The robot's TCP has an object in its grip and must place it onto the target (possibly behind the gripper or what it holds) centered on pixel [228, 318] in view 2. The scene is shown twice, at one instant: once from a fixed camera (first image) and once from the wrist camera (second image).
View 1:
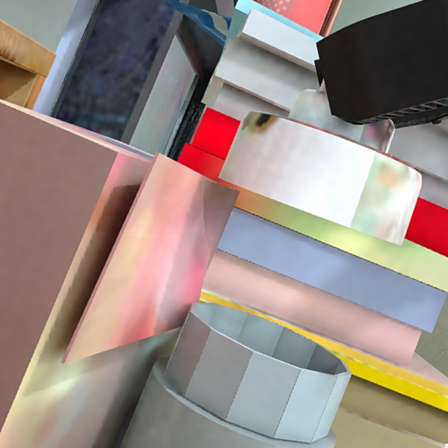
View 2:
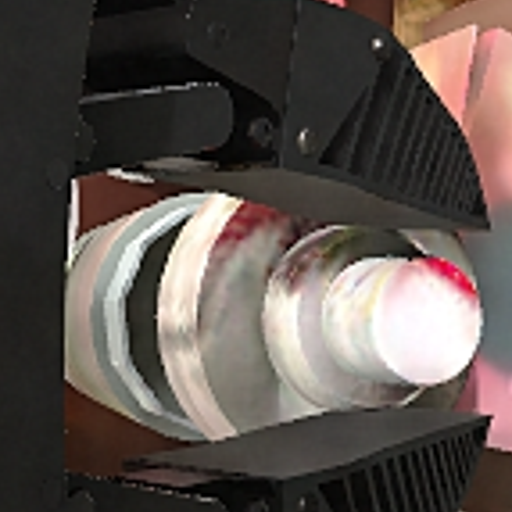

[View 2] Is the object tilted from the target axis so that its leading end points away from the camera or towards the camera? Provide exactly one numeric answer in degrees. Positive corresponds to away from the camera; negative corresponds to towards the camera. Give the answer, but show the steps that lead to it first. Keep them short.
If it were straight, the object would be seen about 20° from end-on
It's seen about 22° from end-on
Its tail end leans 22 - 20 = 2° away from the camera, so its leading end points towards the camera
Final answer: -2
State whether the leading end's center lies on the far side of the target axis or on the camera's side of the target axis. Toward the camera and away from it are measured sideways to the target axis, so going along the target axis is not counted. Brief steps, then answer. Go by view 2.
View 2: leading end at (301, 317), target at (228, 318)
View 1: leading end at (309, 211), target at (270, 337)
Let g be the gap along the axis, d the offset away from view 2's camera, and s the offset downward in view 2
s ≈ -0.6 mm
In view 2 it looks 15.0 mm out along the axis: 0.28 g + 0.96 d = 15.0
In view 1 it looks 40.5 mm out along the axis: 0.98 g + 0.19 s = 40.5
Solving: g = 41.4 mm, d = 3.5 mm
Final answer: far side
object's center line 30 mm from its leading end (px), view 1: (342, 122)
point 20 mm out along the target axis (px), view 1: (294, 278)
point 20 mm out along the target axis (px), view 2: (253, 318)
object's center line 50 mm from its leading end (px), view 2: (414, 320)
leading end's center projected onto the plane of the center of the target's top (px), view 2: (243, 316)
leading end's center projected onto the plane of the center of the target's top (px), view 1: (260, 333)
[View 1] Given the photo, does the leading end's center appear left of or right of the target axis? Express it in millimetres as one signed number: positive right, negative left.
-3.6
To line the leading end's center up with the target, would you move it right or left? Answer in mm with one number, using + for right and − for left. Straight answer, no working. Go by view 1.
3.6
